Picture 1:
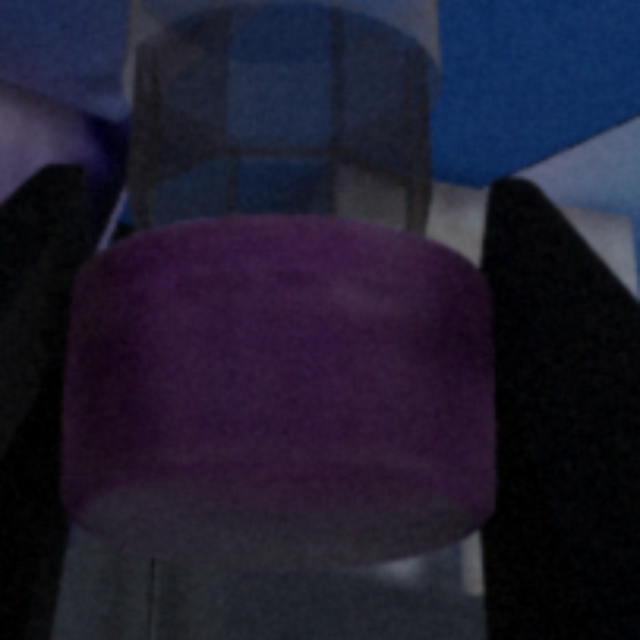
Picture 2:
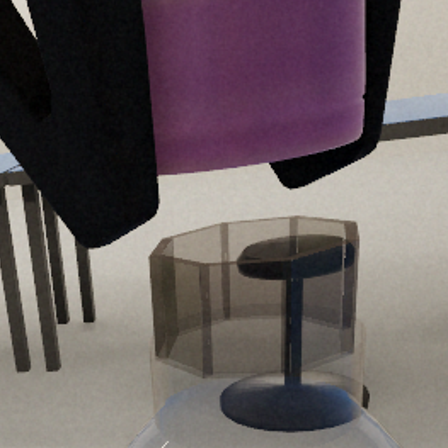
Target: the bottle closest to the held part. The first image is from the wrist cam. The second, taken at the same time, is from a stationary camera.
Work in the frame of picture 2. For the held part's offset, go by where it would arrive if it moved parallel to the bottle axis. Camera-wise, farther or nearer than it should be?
Farther
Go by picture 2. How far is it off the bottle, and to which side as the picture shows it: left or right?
3.1 mm to the left
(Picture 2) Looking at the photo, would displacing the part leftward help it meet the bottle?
No
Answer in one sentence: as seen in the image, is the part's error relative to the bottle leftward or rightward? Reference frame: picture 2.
Its error is leftward.
